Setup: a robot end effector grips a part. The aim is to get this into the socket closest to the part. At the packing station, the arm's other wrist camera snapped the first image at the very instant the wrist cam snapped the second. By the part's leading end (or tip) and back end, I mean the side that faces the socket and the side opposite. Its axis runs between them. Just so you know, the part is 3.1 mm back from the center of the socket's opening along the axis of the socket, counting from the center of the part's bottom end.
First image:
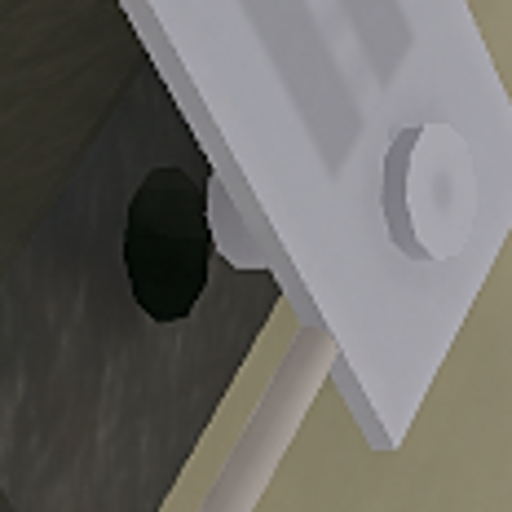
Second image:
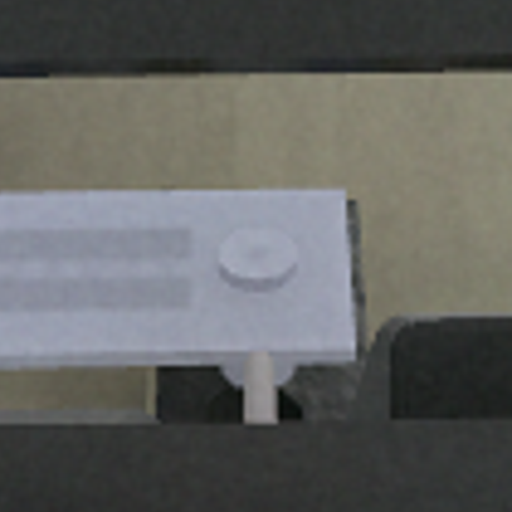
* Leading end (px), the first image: (241, 209)
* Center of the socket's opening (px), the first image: (168, 245)
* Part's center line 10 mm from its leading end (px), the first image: (408, 194)
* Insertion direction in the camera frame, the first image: [-0.80, -0.12, 0.59]
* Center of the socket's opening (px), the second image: (255, 416)
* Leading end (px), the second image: (258, 365)
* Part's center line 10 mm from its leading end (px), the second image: (257, 271)
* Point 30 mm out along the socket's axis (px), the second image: (287, 121)
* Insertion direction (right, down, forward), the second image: [-0.10, 0.83, 0.55]
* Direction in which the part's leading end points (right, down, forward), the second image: [-0.01, 0.83, 0.56]
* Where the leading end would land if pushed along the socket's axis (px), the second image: (255, 393)
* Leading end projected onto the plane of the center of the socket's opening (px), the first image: (191, 209)
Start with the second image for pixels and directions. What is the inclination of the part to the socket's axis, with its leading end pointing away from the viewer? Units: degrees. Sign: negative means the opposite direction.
0
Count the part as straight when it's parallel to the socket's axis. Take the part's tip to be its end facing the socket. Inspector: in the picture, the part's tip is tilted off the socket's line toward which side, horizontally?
Right
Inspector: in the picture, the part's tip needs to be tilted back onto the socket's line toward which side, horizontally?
Left
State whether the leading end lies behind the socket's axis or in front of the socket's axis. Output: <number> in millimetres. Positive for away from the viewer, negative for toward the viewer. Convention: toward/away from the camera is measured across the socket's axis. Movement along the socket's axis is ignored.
2.8
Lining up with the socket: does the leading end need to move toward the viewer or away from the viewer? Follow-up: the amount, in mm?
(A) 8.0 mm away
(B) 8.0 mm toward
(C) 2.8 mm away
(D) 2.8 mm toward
D
